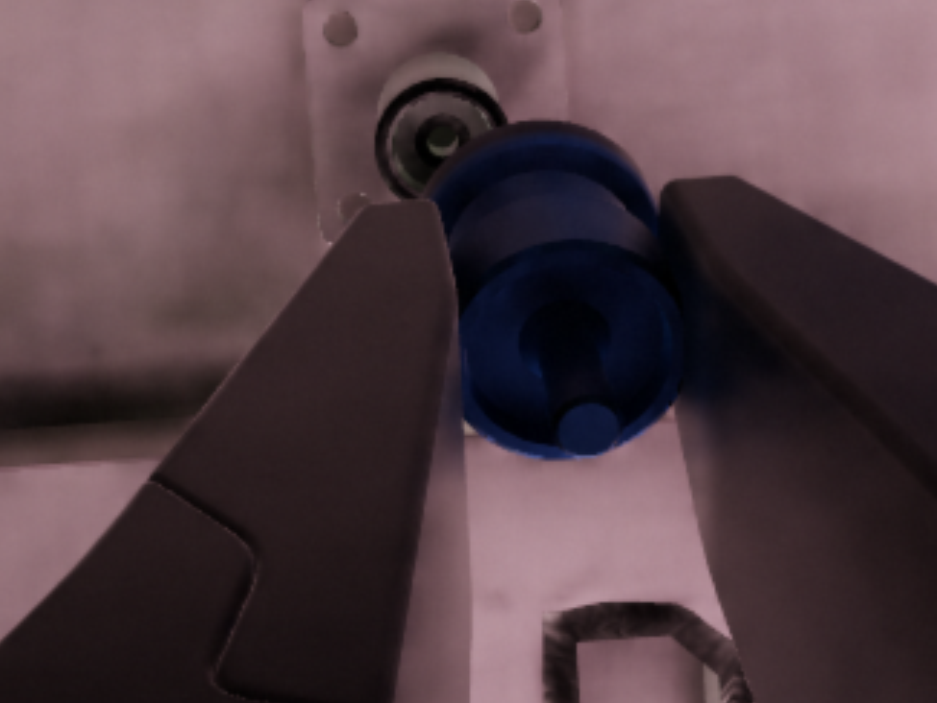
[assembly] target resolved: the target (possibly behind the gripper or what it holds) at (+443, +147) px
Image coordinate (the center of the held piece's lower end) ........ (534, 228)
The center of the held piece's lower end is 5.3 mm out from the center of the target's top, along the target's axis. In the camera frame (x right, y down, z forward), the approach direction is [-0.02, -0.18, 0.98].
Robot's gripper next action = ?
Tilt the held piece's back end 3 deg left and 15 deg up in the image, pivoting on its leading end. Move the held piece 5.2 mm left and 4.0 mm up in the image. Then slide it straight on.
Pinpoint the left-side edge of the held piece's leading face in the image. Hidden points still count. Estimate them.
(411, 232)
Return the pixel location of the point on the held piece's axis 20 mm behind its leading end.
(582, 406)
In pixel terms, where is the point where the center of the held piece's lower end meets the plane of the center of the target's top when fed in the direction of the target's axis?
(528, 212)
